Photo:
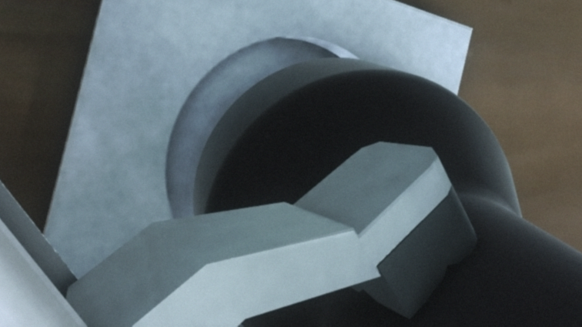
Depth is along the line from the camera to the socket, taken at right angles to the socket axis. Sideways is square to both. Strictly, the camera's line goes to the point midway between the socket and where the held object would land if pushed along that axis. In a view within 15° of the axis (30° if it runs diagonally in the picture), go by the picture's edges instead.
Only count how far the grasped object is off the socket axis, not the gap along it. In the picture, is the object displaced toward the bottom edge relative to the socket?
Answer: Yes
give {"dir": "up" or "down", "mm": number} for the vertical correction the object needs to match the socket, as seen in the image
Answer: {"dir": "up", "mm": 3.2}
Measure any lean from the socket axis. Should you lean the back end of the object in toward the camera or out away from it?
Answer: away
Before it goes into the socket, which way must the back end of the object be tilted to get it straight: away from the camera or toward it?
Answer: The back end must be tilted 4° away from the camera.
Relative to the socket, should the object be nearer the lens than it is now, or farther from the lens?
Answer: Nearer
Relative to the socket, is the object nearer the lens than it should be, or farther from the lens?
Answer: Farther
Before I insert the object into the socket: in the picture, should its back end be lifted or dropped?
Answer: Lifted
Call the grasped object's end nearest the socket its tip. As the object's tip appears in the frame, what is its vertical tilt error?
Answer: Tip tilted up
